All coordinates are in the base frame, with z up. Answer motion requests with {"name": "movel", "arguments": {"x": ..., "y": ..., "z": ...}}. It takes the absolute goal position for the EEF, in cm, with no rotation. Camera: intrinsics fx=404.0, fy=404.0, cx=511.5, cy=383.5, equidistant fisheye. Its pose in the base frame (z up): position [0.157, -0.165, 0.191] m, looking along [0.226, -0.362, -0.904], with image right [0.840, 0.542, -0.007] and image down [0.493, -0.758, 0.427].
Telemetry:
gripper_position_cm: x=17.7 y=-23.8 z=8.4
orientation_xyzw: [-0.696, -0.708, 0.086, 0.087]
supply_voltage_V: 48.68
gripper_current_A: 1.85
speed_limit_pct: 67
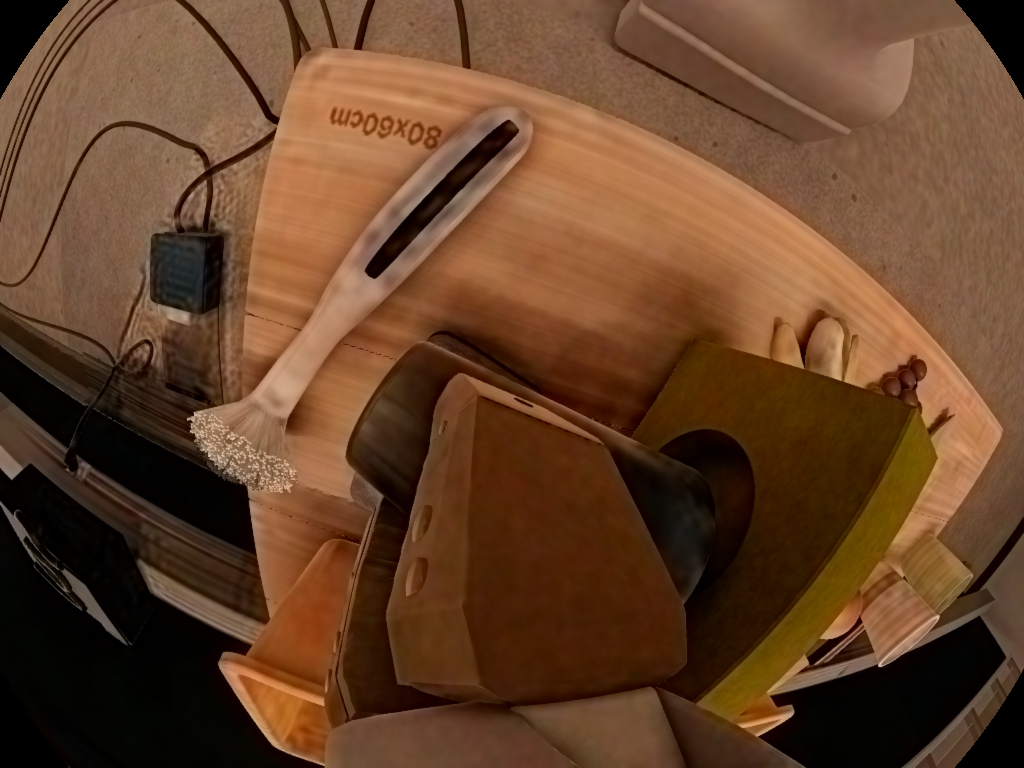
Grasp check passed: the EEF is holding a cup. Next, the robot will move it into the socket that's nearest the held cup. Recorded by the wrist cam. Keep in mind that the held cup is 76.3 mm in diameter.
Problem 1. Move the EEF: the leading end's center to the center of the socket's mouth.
{"name": "movel", "arguments": {"x": 18.9, "y": -22.4, "z": 6.9}}
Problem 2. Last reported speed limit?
67%
